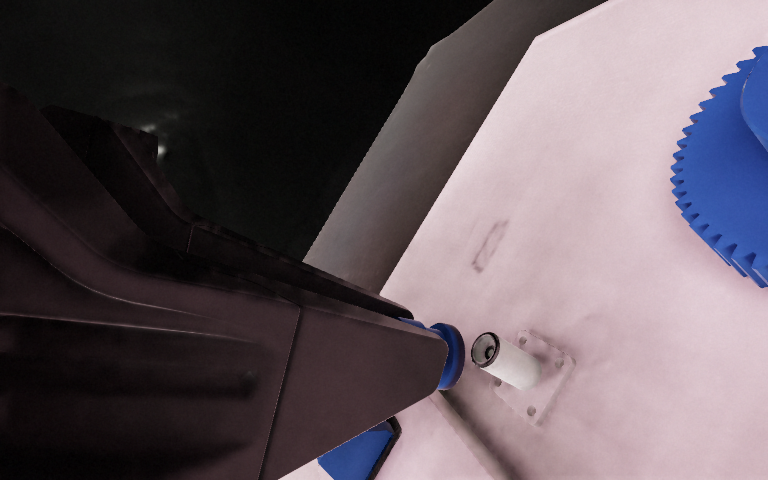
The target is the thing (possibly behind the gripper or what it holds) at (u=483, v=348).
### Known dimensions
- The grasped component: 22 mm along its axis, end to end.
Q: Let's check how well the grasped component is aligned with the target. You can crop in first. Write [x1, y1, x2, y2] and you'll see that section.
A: [380, 290, 510, 420]
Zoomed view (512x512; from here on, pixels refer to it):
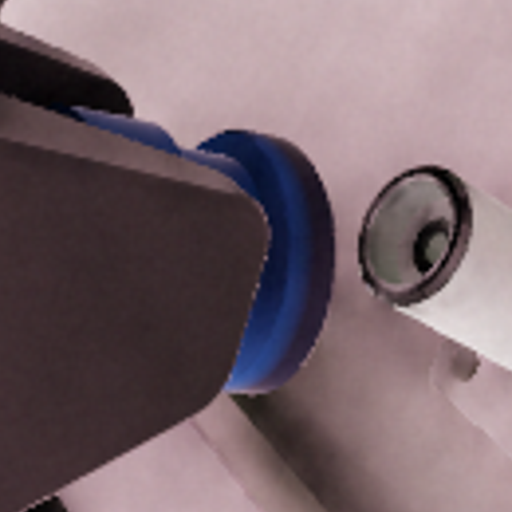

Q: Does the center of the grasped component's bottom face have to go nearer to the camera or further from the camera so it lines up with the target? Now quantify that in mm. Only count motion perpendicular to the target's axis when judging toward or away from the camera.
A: 3.6 mm nearer

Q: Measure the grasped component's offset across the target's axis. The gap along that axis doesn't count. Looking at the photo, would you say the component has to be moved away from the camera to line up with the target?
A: No

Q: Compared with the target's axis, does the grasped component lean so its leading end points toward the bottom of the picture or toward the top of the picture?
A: Up
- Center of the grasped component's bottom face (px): (263, 262)
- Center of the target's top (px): (408, 231)
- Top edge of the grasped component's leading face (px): (293, 140)
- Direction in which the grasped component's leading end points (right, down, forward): [0.89, 0.25, 0.38]
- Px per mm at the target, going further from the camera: 12.2
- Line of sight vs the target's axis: 49°
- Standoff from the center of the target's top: 5.3 mm
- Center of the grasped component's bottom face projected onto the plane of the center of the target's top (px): (329, 297)
